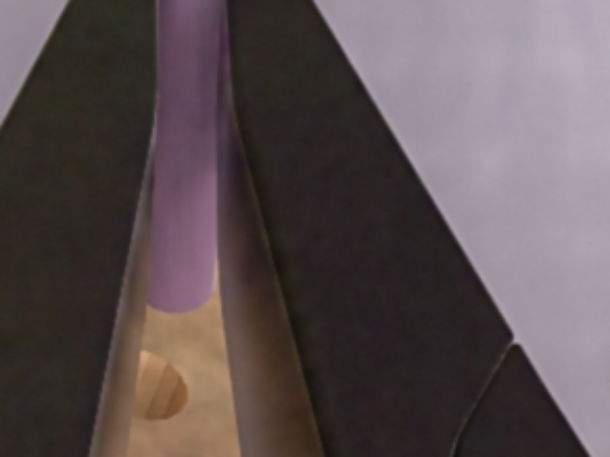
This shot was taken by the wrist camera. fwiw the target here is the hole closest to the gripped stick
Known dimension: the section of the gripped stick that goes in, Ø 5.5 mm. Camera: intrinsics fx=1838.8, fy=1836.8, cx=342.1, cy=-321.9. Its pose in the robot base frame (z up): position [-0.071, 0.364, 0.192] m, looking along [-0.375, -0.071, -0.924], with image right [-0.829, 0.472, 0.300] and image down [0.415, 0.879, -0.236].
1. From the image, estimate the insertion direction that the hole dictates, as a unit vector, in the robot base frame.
[0.55, 0.61, -0.57]
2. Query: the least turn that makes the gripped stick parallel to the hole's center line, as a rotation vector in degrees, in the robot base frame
[-1, -12, -14]
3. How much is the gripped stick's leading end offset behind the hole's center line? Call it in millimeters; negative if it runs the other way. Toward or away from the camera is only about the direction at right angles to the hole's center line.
-0.3
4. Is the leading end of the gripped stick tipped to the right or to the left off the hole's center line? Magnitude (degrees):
right, 14°
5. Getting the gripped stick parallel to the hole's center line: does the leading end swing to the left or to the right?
left
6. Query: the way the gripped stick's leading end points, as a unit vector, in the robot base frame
[0.26, 0.72, -0.64]
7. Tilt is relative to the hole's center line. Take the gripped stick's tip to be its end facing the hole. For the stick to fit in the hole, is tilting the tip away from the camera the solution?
No
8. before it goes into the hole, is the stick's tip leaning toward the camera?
no
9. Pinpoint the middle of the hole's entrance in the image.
(140, 383)
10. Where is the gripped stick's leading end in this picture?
(175, 292)
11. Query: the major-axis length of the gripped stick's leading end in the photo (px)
79 px
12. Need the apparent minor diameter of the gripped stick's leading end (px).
58 px
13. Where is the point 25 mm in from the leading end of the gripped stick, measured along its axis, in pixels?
(187, 6)
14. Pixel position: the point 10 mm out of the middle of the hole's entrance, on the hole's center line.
(184, 272)
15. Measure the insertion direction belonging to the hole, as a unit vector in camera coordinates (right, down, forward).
[-0.34, 0.90, 0.28]
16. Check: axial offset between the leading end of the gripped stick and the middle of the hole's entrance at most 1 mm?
no
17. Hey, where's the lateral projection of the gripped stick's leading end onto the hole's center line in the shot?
(177, 290)
